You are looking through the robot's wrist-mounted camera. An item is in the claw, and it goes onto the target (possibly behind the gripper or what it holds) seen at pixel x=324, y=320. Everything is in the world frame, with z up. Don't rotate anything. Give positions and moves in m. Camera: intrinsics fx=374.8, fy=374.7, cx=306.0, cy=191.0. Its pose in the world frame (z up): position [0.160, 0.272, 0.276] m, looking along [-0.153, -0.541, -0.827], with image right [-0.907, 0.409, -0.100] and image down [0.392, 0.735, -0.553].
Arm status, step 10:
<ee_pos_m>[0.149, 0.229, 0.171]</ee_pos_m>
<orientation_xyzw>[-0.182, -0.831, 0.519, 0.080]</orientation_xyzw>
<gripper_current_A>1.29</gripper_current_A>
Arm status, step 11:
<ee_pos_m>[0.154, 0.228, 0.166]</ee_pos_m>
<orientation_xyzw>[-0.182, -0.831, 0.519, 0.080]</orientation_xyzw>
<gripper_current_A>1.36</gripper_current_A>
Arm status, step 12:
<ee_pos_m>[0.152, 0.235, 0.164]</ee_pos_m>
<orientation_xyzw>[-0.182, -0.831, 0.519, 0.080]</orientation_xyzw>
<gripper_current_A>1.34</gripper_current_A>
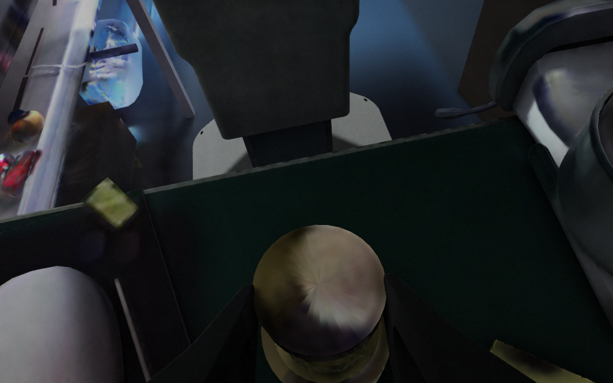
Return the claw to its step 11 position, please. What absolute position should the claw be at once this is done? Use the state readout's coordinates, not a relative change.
[0.154, 0.228, 0.166]
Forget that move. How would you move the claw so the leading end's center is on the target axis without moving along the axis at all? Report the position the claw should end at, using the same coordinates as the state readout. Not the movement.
[0.153, 0.237, 0.164]
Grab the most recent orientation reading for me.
[-0.182, -0.831, 0.519, 0.080]
